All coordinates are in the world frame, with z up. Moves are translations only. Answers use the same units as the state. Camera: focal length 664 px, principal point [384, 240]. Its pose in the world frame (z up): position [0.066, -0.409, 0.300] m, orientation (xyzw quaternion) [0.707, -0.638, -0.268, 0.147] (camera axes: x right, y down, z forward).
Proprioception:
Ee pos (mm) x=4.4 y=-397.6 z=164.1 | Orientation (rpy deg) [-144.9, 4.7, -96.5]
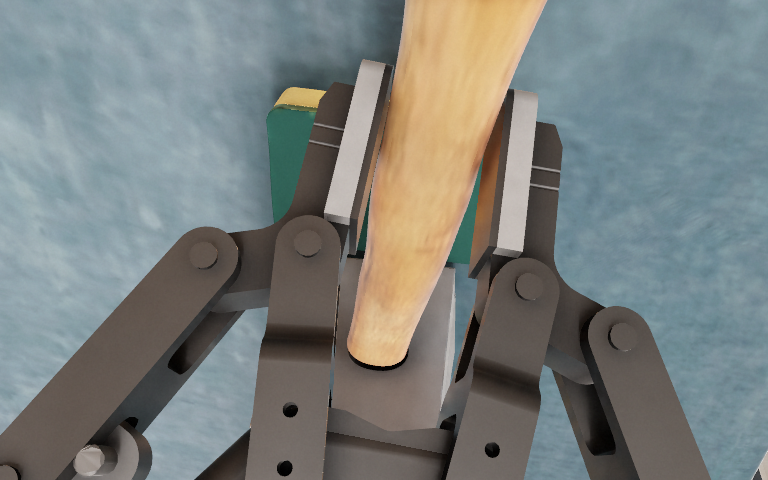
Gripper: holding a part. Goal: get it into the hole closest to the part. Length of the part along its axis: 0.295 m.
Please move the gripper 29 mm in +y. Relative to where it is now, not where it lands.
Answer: x=0.0 y=29.0 z=0.0
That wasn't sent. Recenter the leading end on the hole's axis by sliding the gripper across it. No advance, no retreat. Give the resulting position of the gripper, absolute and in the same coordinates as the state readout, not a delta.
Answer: x=4.4 y=-397.6 z=164.1
